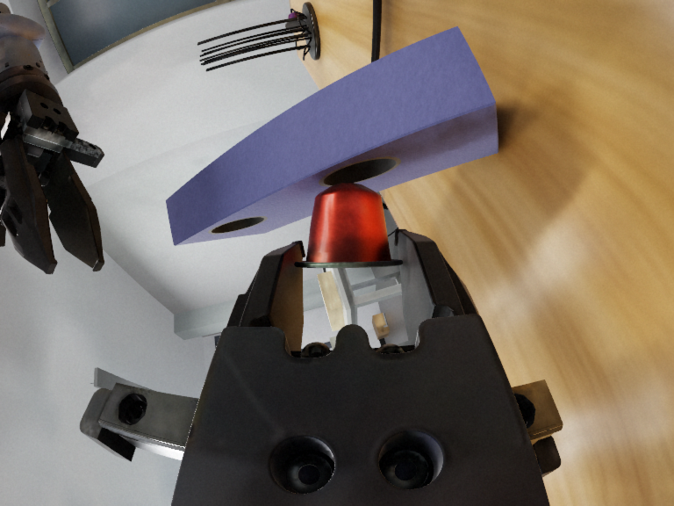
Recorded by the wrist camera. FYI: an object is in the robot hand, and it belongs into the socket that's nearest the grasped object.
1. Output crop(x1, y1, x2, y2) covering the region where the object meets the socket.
crop(240, 130, 420, 310)
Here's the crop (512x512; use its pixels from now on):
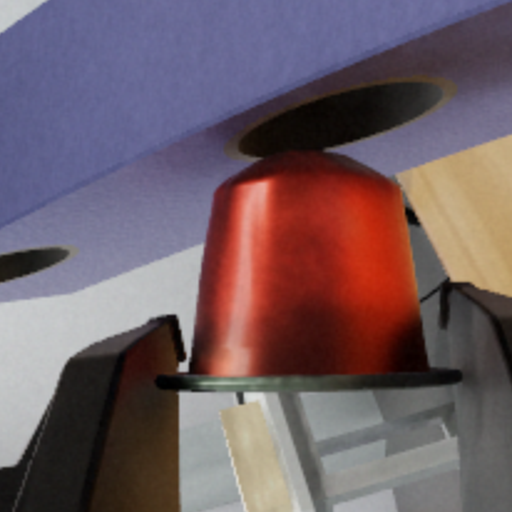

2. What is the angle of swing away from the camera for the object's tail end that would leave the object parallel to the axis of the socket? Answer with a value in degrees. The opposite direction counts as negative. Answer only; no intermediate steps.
2.1

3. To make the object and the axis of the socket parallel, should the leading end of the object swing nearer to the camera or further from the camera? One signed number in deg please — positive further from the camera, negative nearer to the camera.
-2.1

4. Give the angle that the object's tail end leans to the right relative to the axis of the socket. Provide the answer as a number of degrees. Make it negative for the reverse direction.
-13.8

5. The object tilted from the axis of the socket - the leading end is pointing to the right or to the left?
Right

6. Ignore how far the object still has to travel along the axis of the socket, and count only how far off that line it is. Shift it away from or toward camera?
Away

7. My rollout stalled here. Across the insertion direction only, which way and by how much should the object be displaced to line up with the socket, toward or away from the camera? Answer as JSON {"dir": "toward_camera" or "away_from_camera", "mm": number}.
{"dir": "away_from_camera", "mm": 4.6}

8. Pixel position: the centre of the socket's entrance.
(341, 121)

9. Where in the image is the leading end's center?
(304, 160)

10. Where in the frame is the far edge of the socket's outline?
(345, 144)

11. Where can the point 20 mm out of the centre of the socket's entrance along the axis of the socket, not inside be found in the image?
(383, 271)

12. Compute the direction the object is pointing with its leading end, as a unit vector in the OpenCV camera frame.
[-0.02, -1.00, 0.00]

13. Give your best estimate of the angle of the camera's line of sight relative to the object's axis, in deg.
77.0 deg

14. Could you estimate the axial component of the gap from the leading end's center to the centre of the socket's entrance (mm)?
4.6 mm

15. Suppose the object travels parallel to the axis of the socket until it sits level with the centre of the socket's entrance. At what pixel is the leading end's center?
(295, 125)
